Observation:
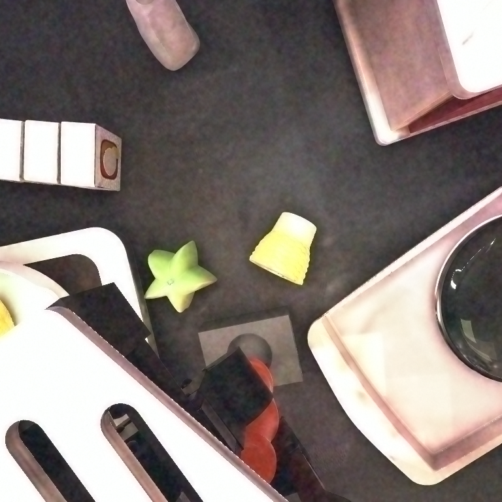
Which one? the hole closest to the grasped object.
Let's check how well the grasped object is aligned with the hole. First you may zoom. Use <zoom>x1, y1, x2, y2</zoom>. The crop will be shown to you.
<zoom>150, 292, 360, 502</zoom>
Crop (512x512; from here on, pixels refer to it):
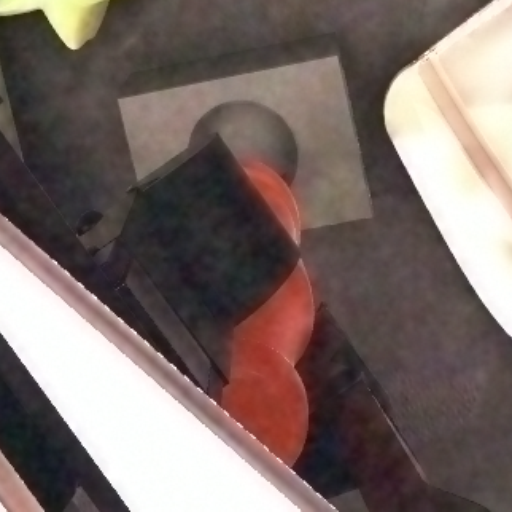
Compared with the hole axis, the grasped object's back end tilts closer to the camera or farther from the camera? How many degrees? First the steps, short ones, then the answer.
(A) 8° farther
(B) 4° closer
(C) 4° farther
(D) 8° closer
If it were straight, the grasped object would be seen about 27° from end-on
It's seen about 23° from end-on
Its back end leans 27 - 23 = 4° closer to the camera, so its leading end points farther from the camera
Answer: B
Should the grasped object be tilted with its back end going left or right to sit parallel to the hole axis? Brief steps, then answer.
Leading end at [236, 218]
50 mm back along its center line: [235, 336]
If it were straight, that would be at [217, 356]
The difference has a component of 15.3 px right
At about 5.66 px/mm, that's 15.3 / 5.66 = 2.7 mm
Its back end leans asin(2.7 / 50) = 3° that way, so its leading end points left
Answer: left
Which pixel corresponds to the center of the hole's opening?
[242, 155]
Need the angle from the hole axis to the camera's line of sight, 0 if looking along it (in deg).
24°
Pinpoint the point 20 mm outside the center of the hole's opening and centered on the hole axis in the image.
[238, 188]
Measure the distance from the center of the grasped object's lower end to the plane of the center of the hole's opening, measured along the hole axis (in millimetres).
35.0 mm
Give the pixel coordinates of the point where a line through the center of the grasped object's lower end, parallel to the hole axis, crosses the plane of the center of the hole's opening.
[244, 156]
